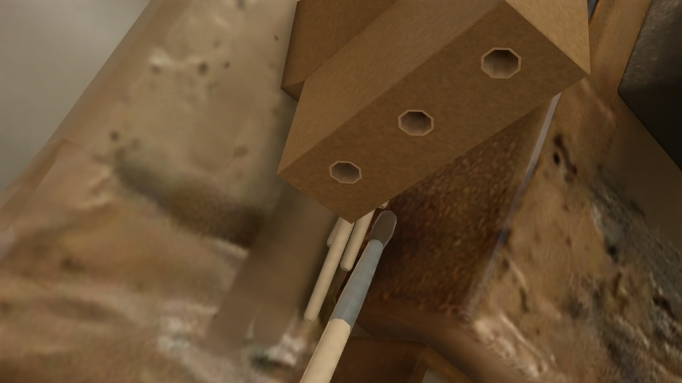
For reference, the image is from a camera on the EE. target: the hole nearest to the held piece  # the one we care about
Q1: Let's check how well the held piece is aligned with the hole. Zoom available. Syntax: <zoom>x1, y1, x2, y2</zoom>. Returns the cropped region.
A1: <zoom>300, 90, 530, 320</zoom>
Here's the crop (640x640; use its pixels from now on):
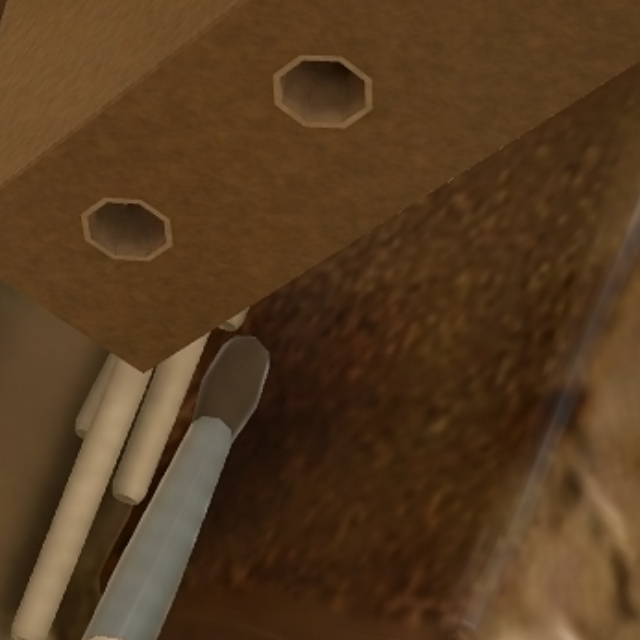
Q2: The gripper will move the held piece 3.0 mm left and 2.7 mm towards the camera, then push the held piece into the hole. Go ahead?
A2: No. That move goes the wrong way. Tilt the held piece's rear end 8 degrees right and 14 degrees away from the camera, pivoting on its leading end. Move the held piece 3.0 mm right and 2.7 mm towards the camera. Then push it straight in.
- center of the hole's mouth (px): [322, 92]
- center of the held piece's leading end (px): [254, 336]
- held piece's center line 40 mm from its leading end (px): [151, 569]
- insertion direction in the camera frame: [0.17, -0.75, 0.64]
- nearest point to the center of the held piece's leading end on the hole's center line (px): [285, 325]
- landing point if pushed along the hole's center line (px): [294, 104]
